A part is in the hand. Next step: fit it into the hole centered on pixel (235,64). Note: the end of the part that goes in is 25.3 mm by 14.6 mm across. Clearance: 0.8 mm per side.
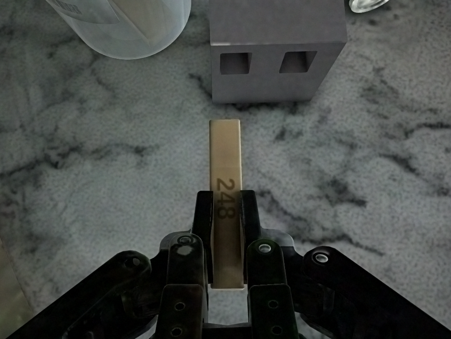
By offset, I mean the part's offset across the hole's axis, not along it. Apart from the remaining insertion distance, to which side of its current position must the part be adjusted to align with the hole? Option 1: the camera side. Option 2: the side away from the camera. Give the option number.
2
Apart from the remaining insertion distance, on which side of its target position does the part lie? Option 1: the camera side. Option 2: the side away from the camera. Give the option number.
1
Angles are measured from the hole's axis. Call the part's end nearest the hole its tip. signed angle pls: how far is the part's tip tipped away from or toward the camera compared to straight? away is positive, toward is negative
+6.6°
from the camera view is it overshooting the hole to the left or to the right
to the left
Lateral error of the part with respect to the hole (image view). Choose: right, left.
Left
